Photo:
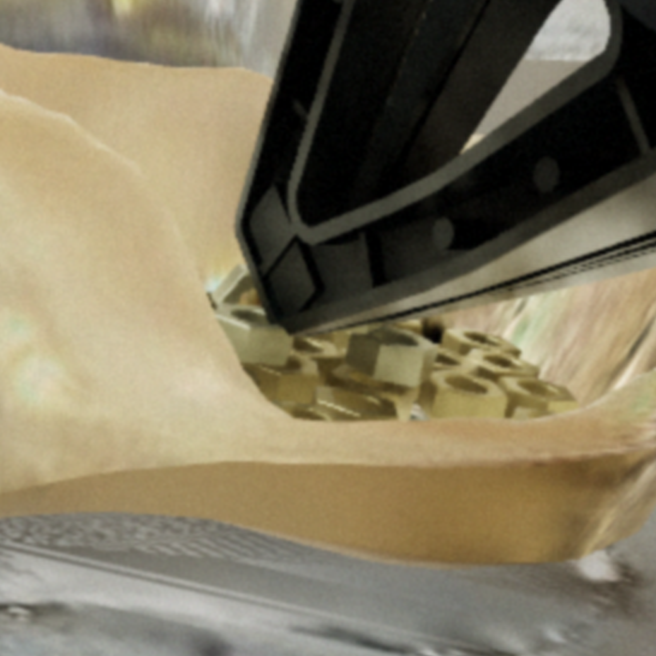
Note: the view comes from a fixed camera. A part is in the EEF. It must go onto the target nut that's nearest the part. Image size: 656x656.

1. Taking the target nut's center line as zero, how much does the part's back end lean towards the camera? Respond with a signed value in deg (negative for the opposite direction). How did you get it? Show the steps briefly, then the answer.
Lower end at (337, 322)
10 mm back along its center line: (354, 223)
If it were straight, that would be at (359, 225)
The difference has a component of 0.6 px away from the camera
At about 1.95 px/mm, that's 0.6 / 1.95 = 0.3 mm
Its back end leans asin(0.3 / 10) = 2° that way, so its lower end points towards the camera
Answer: -2

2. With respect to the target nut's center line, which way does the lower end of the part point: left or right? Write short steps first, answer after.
Lower end at (337, 322)
10 mm back along its center line: (354, 223)
If it were straight, that would be at (359, 225)
The difference has a component of 6.0 px left
At about 10.27 px/mm, that's 6.0 / 10.27 = 0.6 mm
Its back end leans asin(0.6 / 10) = 3° that way, so its lower end points right
Answer: Right

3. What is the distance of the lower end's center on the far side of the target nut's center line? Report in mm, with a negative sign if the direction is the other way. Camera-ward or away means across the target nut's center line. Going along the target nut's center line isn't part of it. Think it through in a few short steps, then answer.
Lower end at (337, 322), target nut at (357, 400)
Gap along the axis ≈ 4.7 mm
Pushed straight on, it lands at (326, 367)
Its miss has a component of 25.0 px away from the camera
Scale that way ≈ 2.78 px/mm
Offset = 25.0 / 2.78 = 9.0 mm
Answer: 9.0

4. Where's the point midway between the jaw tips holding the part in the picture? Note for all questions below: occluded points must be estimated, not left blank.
(306, 257)

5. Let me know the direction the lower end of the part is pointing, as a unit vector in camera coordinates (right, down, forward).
[-0.18, 0.95, 0.26]

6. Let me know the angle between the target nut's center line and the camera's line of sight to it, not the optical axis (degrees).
74 degrees

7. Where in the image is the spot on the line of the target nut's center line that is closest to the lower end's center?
(368, 353)

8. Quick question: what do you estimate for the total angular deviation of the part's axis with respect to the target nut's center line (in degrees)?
4 degrees
